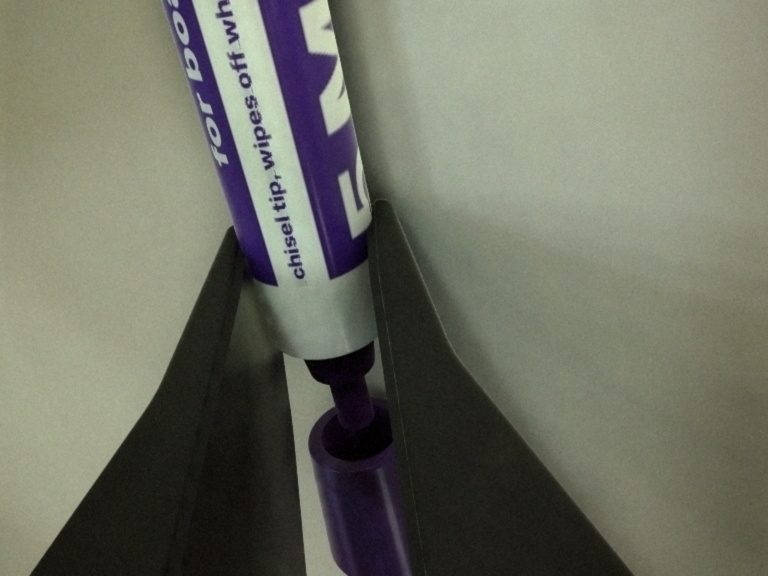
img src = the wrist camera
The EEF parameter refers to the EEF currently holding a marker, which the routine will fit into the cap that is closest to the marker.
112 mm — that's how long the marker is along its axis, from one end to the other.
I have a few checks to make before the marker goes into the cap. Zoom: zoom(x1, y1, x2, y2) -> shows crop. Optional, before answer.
zoom(220, 230, 520, 530)
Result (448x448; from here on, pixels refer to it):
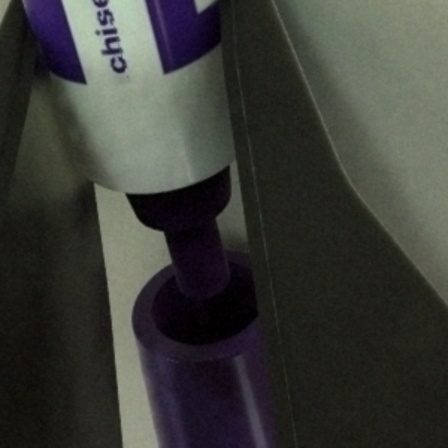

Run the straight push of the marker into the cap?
Yes. It's lined up and straight, so guide it straight in.

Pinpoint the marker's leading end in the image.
(208, 295)

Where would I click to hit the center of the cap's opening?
(208, 301)

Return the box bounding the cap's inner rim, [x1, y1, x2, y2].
[151, 261, 265, 344]

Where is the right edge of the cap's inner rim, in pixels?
(264, 285)

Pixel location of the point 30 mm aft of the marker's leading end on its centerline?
(138, 31)

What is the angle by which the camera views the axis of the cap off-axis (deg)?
47°

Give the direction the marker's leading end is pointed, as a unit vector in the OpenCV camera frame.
[0.18, 0.82, 0.54]

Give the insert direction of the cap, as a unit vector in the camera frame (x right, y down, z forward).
[0.18, 0.81, 0.55]

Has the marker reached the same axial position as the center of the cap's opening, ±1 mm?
yes

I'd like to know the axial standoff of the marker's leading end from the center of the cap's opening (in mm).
0.7 mm

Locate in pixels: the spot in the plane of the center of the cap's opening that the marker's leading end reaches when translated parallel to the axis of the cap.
(209, 300)

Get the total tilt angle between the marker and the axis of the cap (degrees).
1°
